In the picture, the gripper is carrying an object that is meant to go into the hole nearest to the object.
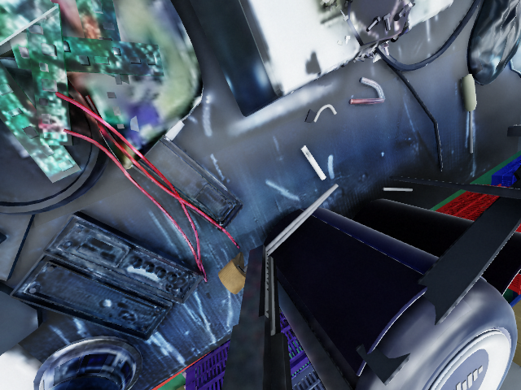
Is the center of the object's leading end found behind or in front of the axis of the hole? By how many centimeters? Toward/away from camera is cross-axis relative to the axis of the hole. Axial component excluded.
Unclear from this view: somewhere between 0.50 cm in front and 0.90 cm behind. I'd look again from closer, or from another side.
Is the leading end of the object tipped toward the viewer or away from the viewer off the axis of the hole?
away
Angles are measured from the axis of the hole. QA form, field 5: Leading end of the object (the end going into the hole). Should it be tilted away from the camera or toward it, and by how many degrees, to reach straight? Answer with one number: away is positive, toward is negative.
-4°
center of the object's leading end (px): (245, 271)
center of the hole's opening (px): (241, 269)
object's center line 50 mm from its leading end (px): (291, 227)
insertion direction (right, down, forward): [-0.72, 0.68, -0.10]
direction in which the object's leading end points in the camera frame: [-0.73, 0.69, -0.02]
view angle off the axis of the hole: 77°
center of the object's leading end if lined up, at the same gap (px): (242, 267)
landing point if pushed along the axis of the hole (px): (243, 273)
